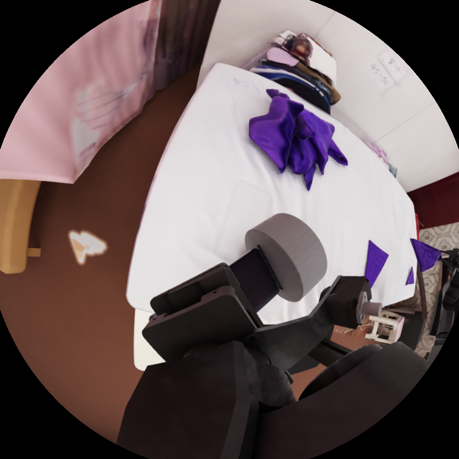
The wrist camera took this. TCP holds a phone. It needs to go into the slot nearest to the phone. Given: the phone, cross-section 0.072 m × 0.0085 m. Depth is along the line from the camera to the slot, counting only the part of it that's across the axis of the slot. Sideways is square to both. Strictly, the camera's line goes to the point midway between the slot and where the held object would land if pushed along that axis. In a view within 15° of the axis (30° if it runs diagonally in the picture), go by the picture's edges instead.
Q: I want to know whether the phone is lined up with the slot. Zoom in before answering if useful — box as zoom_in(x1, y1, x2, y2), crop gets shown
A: zoom_in(210, 210, 310, 310)
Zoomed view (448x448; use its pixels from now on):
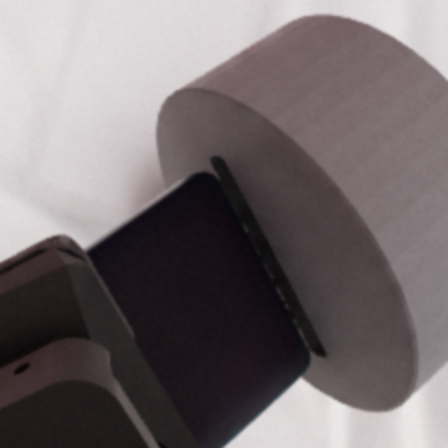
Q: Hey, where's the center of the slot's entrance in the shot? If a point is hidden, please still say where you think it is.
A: (271, 261)
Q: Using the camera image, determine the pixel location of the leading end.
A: (261, 268)
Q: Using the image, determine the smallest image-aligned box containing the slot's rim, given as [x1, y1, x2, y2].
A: [210, 156, 325, 357]
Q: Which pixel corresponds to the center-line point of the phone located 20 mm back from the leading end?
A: (213, 308)
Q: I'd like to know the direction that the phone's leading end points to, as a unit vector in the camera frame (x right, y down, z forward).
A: [0.77, -0.46, 0.44]
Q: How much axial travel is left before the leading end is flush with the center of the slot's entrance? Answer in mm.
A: 4 mm
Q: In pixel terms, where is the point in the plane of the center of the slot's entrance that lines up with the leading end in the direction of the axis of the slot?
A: (271, 261)
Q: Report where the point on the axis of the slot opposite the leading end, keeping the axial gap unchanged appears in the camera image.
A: (261, 268)
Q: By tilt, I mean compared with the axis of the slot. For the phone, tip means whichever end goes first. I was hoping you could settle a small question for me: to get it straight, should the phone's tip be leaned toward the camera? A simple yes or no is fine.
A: Yes
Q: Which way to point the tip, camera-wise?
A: Toward the camera.
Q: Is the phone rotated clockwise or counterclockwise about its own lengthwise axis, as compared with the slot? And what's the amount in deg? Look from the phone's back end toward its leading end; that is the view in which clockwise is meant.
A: 1° clockwise
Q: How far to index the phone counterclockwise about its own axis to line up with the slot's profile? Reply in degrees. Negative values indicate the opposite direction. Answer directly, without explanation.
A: +1
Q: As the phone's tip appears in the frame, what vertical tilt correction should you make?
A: Tip tilted down
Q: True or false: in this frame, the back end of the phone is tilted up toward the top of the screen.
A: False
